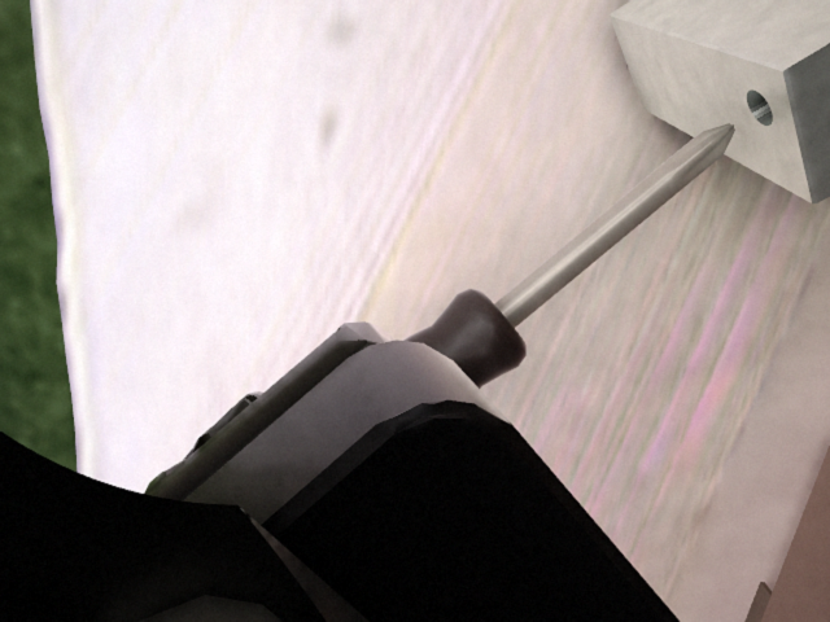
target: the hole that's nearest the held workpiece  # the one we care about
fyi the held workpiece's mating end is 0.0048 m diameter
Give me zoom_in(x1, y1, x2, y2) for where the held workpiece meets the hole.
zoom_in(470, 0, 830, 360)
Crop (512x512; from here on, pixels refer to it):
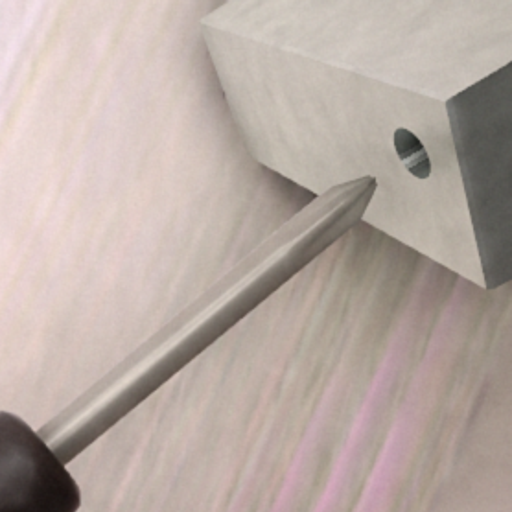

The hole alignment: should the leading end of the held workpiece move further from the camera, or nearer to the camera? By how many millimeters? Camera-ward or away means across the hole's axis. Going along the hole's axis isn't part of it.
5 mm nearer

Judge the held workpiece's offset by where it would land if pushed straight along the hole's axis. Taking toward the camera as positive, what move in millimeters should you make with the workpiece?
5 mm

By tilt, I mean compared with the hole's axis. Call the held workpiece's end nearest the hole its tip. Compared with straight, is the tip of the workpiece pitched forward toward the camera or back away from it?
The tip is pitched back away from the camera.

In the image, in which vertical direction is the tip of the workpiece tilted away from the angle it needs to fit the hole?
Up

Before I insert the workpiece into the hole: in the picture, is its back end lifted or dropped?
Dropped
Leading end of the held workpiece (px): (374, 178)
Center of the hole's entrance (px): (411, 153)
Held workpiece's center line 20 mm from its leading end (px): (228, 301)
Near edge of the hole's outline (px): (423, 146)
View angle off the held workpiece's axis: 62 degrees
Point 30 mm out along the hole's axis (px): (143, 311)
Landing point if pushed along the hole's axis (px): (392, 168)
